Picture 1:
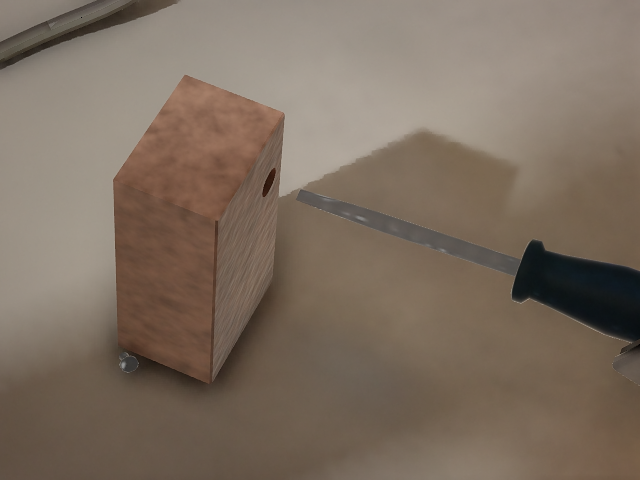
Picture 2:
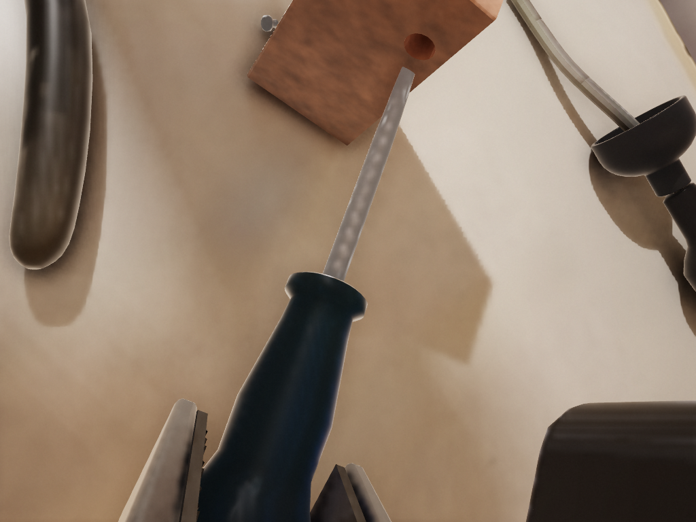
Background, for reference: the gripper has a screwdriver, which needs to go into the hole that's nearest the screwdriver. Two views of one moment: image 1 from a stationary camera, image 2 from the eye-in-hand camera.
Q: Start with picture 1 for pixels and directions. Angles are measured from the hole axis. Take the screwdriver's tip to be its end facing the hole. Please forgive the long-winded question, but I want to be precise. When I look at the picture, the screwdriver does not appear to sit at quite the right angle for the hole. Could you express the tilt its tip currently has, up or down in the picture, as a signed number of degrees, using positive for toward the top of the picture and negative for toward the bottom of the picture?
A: -3°
